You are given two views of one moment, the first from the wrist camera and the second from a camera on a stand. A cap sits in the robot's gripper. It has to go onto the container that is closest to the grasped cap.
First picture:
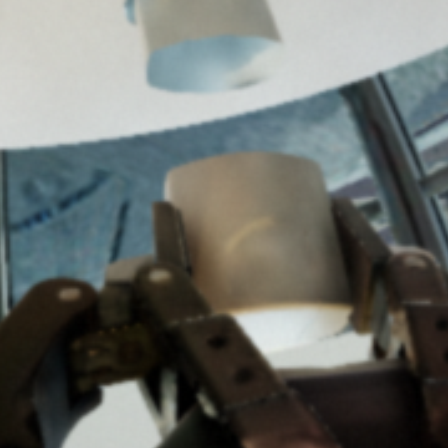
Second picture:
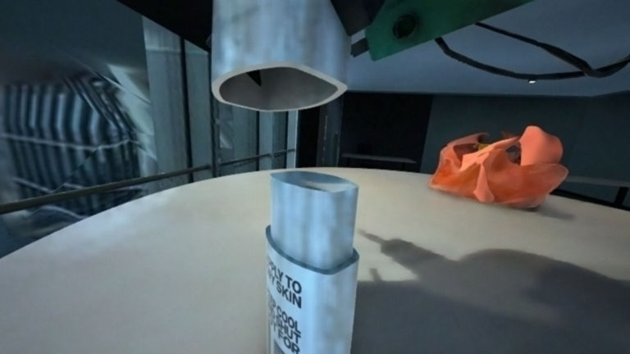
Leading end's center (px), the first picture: (242, 183)
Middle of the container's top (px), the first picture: (216, 66)
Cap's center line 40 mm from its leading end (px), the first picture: (262, 312)
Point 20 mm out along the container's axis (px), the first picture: (231, 124)
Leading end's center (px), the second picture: (272, 96)
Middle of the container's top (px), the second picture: (310, 178)
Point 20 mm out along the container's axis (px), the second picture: (312, 126)
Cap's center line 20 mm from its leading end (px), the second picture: (275, 24)
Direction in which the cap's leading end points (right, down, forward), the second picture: [-0.06, 0.99, 0.08]
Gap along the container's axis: 27 mm
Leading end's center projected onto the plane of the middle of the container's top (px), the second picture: (272, 187)
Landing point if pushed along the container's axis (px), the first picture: (223, 105)
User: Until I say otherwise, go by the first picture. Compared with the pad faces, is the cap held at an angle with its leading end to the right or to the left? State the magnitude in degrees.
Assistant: Left, 1°
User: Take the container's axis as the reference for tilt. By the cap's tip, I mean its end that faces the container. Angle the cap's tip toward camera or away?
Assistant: toward
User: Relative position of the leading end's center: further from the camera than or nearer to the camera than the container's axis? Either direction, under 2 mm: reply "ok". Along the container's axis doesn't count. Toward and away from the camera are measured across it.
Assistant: Further
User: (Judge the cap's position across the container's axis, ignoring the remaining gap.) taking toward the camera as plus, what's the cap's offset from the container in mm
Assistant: -20 mm
